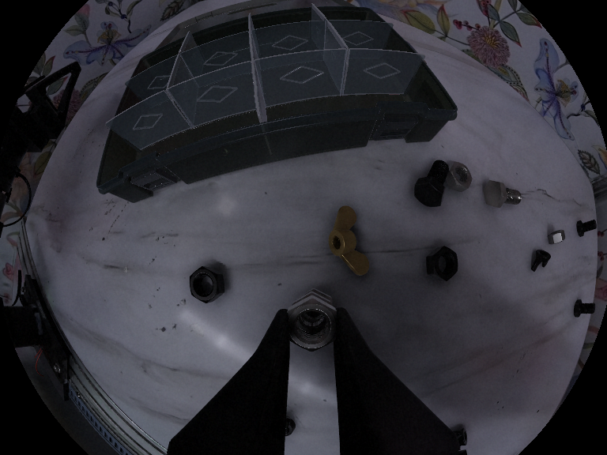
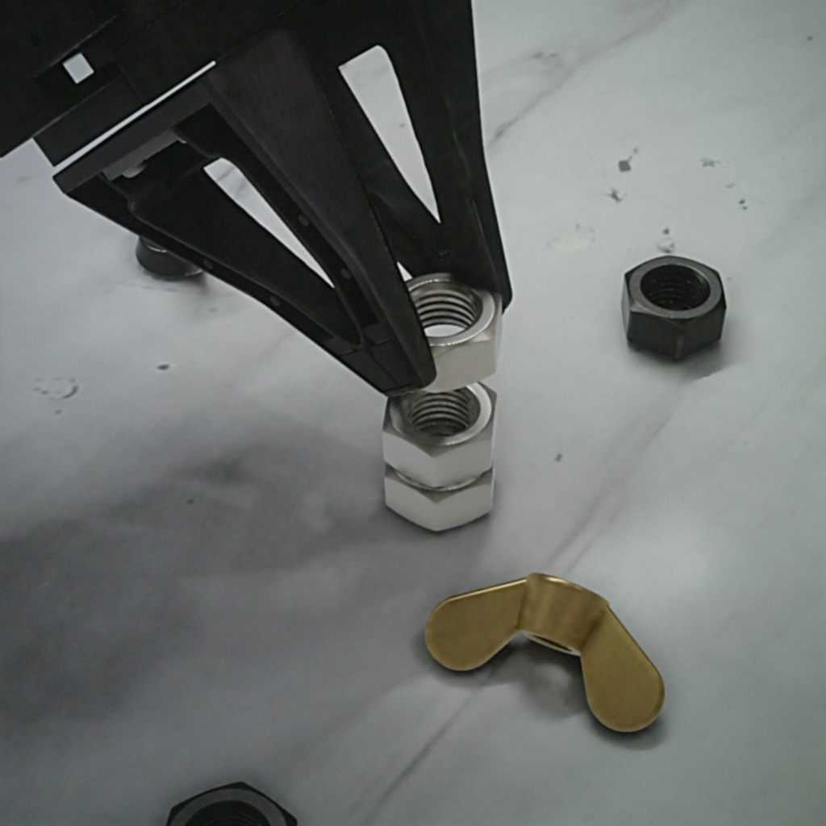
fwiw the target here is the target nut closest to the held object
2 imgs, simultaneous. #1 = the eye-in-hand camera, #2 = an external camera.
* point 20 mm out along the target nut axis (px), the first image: (312, 322)
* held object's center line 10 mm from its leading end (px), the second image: (440, 315)
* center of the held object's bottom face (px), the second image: (442, 352)
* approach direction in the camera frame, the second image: [0.02, 0.69, 0.72]
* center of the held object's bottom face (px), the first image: (311, 320)
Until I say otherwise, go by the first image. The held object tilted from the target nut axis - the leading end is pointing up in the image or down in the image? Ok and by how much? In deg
up, 3°
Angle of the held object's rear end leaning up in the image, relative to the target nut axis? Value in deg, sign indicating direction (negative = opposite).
-3
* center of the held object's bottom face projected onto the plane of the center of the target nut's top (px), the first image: (311, 314)
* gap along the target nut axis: 16.4 mm
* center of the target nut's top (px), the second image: (441, 406)
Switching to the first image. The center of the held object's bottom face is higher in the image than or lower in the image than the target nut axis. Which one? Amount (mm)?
higher, 0.4 mm
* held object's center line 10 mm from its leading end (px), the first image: (312, 325)
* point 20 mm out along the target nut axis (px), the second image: (440, 339)
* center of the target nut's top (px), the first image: (311, 314)
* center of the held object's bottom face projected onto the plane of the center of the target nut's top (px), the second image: (443, 407)
